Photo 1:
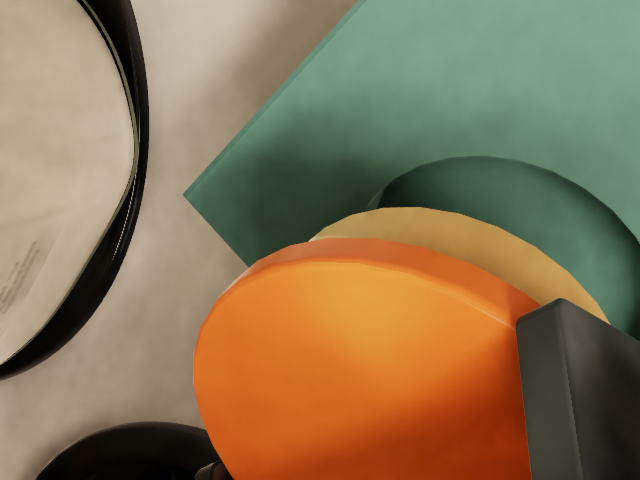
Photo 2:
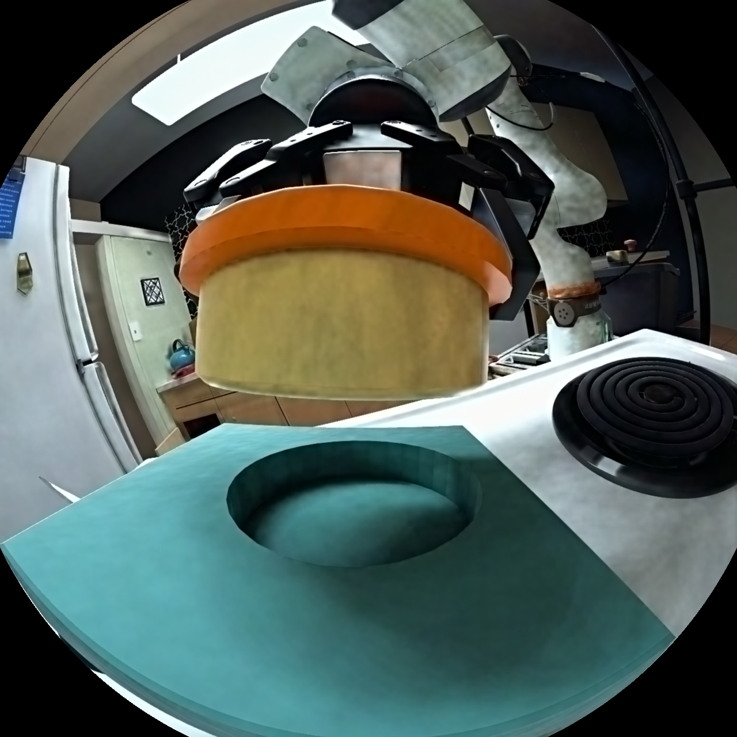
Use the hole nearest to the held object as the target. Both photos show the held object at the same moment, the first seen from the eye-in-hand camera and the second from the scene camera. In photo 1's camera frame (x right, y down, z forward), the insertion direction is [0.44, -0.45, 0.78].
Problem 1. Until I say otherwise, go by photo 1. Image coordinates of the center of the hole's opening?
[489, 304]
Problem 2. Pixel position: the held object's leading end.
[441, 359]
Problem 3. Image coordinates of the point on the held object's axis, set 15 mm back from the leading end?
[414, 411]
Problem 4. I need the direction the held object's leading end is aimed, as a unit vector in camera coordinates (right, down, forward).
[0.44, -0.50, 0.75]
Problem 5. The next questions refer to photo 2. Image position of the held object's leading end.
[341, 381]
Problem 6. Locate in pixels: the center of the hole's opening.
[353, 480]
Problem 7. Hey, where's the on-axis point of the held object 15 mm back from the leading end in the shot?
[343, 319]
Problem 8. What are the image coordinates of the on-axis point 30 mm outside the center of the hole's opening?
[351, 375]
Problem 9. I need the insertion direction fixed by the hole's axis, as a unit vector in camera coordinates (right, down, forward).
[0.01, 1.00, 0.07]
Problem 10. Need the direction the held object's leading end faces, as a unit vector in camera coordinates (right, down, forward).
[-0.04, 1.00, 0.03]
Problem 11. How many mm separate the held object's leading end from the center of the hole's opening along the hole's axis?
29.0 mm
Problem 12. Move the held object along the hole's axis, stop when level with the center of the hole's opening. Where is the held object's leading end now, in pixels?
[345, 487]
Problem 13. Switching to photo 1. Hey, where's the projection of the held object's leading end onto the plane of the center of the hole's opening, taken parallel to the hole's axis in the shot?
[482, 284]
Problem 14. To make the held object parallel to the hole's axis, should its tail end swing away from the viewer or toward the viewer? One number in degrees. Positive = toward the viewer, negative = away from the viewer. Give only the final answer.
4
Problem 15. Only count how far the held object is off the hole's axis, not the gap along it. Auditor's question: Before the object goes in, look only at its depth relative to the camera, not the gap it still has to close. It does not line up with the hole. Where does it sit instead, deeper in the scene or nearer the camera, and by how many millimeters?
Nearer the camera, 3.8 mm
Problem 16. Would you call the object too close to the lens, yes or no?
Yes
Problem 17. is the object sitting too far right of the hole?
no
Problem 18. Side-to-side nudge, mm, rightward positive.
3.4 mm
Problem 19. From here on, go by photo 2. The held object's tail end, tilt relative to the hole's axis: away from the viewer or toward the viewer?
Away
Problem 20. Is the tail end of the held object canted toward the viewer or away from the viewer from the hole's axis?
Away
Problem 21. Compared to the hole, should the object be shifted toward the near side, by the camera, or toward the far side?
Toward the far side, 4.5 mm.
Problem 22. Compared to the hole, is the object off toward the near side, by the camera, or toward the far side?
Toward the near side, 4.5 mm.
